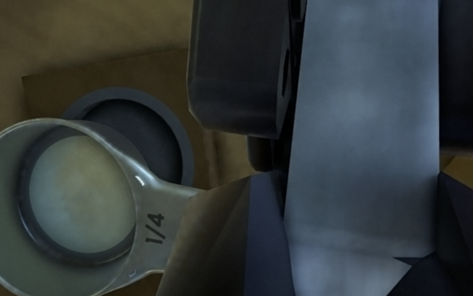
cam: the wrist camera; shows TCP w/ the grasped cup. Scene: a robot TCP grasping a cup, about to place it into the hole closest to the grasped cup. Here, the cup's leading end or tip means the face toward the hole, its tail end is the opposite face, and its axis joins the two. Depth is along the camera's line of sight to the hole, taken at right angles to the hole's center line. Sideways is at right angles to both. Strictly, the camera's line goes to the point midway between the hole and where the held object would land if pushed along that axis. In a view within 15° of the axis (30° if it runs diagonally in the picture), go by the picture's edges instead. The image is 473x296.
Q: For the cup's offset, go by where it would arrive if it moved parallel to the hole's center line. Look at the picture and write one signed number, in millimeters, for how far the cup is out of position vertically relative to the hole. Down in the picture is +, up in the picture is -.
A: +4 mm
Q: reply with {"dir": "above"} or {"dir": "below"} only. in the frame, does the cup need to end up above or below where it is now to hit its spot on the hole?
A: {"dir": "above"}
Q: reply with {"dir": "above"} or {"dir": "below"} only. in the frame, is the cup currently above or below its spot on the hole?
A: {"dir": "below"}
